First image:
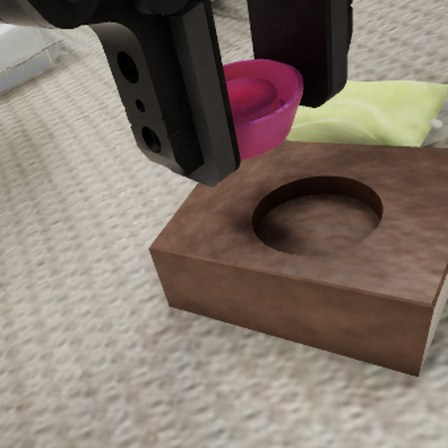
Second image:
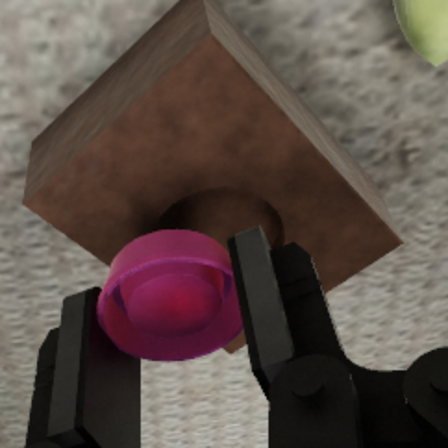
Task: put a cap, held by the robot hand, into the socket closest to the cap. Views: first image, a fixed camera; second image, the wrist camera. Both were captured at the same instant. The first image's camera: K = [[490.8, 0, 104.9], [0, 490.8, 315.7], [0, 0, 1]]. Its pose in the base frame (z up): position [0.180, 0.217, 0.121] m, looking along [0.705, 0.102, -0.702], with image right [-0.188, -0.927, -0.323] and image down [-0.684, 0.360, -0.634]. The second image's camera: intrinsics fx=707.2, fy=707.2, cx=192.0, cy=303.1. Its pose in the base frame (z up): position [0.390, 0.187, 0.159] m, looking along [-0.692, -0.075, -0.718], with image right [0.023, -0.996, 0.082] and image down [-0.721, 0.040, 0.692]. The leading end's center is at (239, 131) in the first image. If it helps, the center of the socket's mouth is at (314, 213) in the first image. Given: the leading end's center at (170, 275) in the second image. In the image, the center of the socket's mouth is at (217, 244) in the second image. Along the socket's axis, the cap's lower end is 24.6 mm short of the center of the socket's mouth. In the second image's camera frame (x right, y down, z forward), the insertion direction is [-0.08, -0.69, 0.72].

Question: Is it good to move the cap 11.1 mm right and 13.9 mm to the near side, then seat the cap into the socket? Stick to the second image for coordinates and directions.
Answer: No. That move goes the wrong way. Swing the cap's tail end 3.6° to the near side, pivoting on its leading end. Move the cap 11.1 mm right and 13.9 mm to the far side. Then slide it straight in.
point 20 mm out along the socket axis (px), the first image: (312, 148)
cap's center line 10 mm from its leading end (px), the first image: (236, 94)
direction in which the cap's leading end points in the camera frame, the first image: [0.29, 0.60, 0.75]
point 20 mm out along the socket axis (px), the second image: (227, 301)
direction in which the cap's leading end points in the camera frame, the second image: [-0.11, -0.73, 0.67]
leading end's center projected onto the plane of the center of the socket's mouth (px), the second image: (164, 203)
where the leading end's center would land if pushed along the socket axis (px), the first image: (250, 207)

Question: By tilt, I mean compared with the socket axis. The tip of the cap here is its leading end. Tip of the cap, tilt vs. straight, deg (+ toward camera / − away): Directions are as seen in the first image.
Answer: -2.6°
